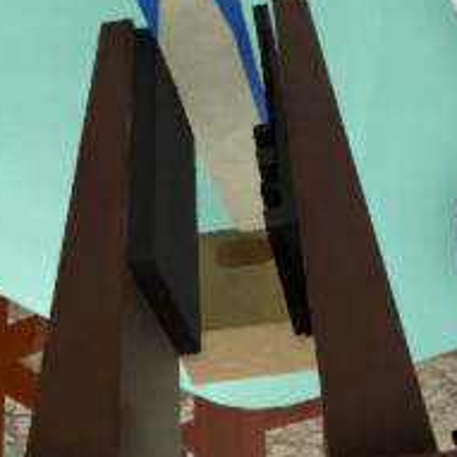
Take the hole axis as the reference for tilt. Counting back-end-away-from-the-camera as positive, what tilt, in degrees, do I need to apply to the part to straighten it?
5 degrees

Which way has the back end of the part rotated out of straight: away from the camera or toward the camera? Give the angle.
Toward the camera, 5°

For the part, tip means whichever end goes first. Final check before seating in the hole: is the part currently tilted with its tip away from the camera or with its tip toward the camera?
It is tilted with its tip 5° away from the camera.

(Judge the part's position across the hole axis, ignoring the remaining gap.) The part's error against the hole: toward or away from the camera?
Away

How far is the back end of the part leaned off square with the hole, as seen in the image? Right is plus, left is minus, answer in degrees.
-5°

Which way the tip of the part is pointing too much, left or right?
It points too much to the right.

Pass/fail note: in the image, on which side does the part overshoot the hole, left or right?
Right

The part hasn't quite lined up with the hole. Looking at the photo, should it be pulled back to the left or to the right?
It should be pulled back to the left.

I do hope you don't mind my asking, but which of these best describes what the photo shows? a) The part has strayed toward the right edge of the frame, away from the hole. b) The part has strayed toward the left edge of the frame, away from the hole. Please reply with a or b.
a
